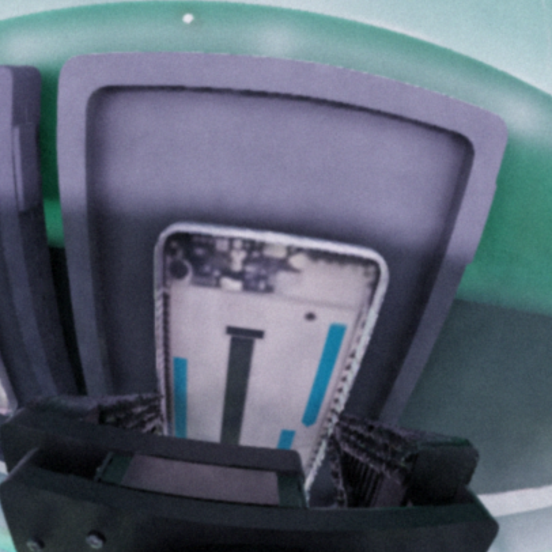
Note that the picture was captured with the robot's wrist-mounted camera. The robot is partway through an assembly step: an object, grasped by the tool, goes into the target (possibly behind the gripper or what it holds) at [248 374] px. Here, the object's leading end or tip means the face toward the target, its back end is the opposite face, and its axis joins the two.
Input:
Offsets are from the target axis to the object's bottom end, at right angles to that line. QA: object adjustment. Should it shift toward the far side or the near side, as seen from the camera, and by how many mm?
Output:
Near side, 12 mm
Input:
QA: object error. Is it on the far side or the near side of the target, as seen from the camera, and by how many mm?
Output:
Far side, 12 mm
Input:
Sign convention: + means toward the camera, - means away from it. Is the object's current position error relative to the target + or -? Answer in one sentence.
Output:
The error is -.
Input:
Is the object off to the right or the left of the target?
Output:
It's off to the right.
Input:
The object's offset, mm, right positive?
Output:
1 mm
